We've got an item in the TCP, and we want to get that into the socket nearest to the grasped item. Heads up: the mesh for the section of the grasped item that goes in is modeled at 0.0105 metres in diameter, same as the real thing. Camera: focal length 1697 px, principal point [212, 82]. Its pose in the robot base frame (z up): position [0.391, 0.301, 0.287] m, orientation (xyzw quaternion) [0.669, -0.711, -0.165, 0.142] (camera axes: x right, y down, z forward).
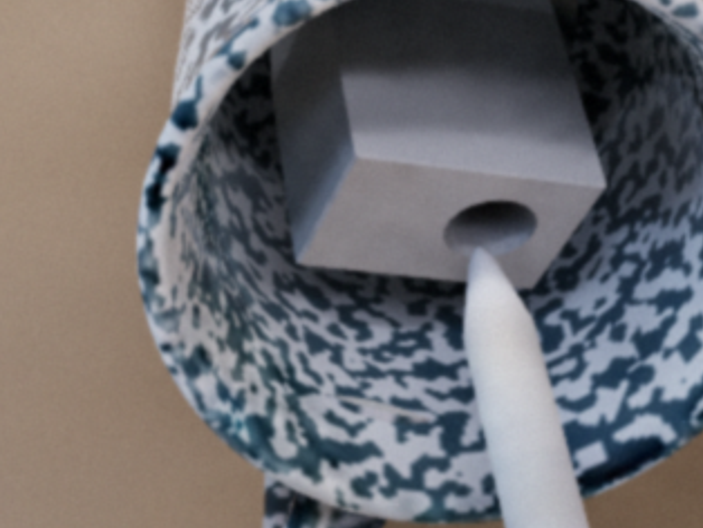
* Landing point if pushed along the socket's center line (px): [477, 243]
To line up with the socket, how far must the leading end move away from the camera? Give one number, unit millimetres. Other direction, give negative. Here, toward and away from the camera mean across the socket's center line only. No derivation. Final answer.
-3
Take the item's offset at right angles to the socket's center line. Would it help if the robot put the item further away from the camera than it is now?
No
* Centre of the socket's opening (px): [490, 229]
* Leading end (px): [478, 249]
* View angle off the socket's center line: 55°
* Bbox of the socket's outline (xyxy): [443, 200, 537, 257]
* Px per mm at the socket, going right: 6.7
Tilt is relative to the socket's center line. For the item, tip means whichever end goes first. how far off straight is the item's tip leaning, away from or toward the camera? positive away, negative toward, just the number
+6°
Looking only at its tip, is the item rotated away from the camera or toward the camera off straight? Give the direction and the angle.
Away from the camera, 6°
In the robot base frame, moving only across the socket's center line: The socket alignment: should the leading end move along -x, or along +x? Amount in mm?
3 mm +x
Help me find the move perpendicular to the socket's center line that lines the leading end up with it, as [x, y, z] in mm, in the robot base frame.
[3.1, -1.8, 1.2]
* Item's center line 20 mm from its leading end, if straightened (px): [504, 361]
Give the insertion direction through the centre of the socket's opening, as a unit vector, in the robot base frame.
[0.40, 0.07, -0.91]
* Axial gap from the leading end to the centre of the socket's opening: 1 mm
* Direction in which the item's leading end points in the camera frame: [-0.07, -0.68, 0.73]
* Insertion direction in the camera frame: [-0.08, -0.74, 0.66]
